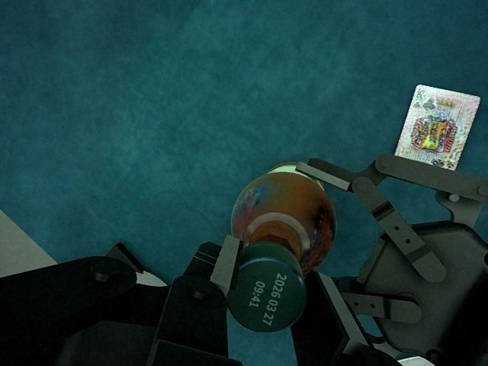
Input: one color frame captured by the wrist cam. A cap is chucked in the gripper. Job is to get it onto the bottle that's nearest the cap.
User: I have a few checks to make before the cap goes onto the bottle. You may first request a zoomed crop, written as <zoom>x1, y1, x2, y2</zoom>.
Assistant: <zoom>210, 190, 350, 330</zoom>
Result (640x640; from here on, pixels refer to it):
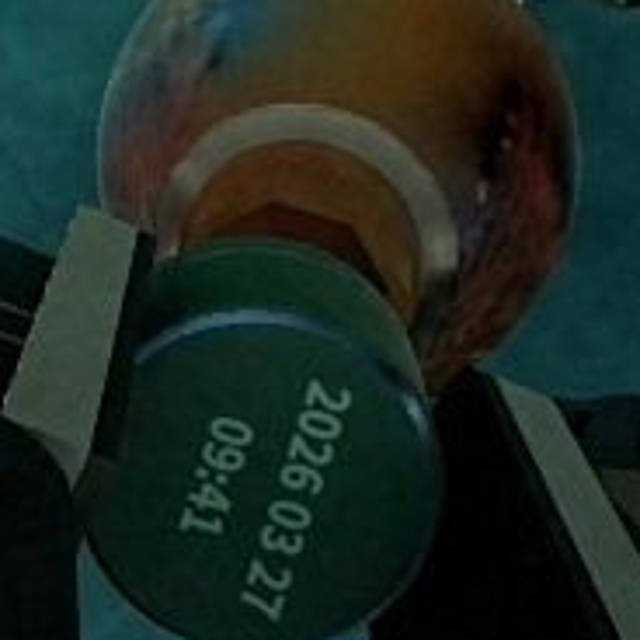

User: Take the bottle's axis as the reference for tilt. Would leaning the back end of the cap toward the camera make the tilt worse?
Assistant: Yes

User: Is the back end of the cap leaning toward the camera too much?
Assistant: Yes

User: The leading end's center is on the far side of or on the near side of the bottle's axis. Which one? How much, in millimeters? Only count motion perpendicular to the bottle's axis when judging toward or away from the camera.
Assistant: 4 mm to the far side

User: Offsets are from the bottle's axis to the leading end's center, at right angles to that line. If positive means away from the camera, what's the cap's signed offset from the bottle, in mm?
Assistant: +4 mm

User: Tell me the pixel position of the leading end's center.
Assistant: (253, 393)

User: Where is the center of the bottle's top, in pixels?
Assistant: (286, 303)

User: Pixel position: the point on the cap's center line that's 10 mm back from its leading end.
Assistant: (254, 451)

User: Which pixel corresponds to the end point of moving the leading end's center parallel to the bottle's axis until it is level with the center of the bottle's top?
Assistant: (270, 336)
